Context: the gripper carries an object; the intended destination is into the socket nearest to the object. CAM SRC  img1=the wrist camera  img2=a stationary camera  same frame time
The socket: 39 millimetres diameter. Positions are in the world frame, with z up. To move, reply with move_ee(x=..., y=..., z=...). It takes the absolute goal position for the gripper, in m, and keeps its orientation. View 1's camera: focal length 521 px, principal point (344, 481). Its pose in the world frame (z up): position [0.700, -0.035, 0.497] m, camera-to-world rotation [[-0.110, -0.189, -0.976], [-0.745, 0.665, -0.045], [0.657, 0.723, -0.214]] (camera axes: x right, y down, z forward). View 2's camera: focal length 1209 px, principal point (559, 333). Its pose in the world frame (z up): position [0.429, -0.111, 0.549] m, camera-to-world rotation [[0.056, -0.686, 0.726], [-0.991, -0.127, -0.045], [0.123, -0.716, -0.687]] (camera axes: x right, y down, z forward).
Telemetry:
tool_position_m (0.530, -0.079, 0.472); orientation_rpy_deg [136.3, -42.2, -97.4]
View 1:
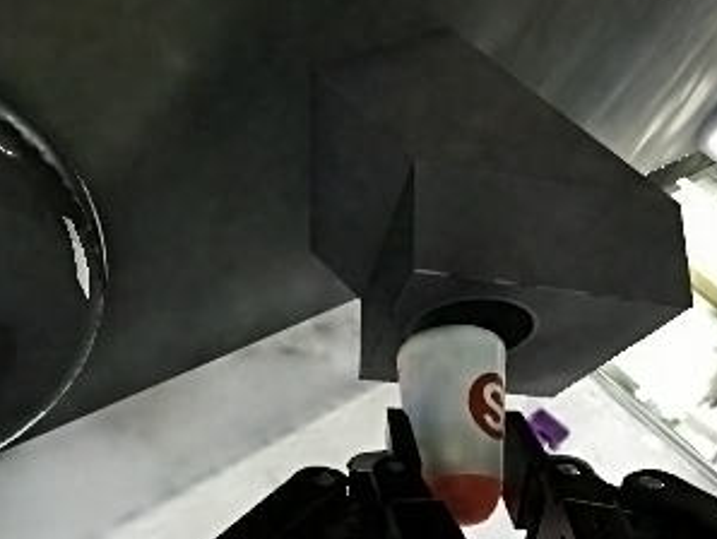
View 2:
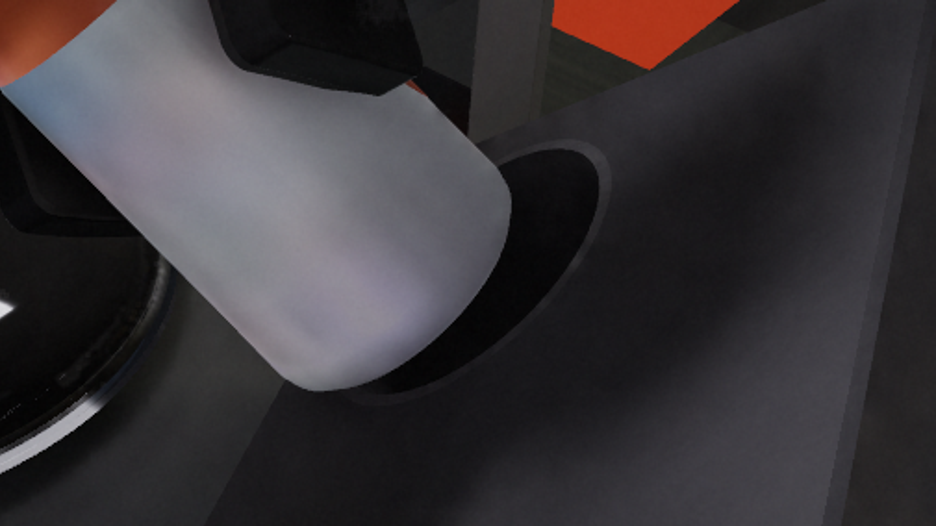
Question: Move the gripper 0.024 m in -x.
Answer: move_ee(x=0.506, y=-0.079, z=0.472)
